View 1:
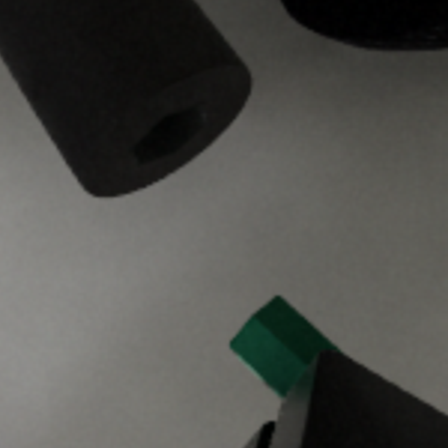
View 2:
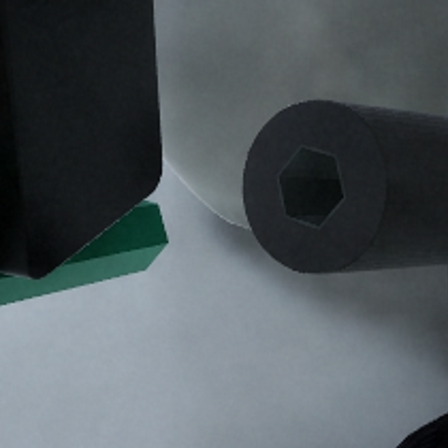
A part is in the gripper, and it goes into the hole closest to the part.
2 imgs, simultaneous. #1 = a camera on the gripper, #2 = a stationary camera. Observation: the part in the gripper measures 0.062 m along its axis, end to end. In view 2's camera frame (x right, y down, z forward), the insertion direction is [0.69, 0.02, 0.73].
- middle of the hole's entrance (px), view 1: (170, 135)
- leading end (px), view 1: (253, 322)
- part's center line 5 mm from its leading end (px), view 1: (288, 355)
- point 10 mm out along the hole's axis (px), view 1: (229, 216)
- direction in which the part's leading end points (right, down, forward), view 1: [-0.73, -0.63, 0.29]
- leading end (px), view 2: (138, 231)
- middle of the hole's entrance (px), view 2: (310, 186)
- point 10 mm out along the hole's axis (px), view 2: (255, 185)
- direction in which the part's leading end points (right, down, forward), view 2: [0.55, -0.06, 0.83]
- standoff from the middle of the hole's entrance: 18 mm
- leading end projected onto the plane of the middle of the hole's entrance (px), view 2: (244, 229)
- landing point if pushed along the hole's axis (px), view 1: (155, 185)

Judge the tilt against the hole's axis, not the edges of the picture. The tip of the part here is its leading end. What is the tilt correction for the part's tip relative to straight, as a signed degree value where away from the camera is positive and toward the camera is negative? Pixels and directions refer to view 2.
-10°

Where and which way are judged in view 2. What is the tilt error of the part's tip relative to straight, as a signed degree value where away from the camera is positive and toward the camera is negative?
+10°

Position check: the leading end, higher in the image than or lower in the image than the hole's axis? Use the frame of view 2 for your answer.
lower

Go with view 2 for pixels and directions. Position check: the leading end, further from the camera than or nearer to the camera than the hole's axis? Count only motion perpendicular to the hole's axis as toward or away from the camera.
further

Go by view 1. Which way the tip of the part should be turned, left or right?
It should be turned to the right.
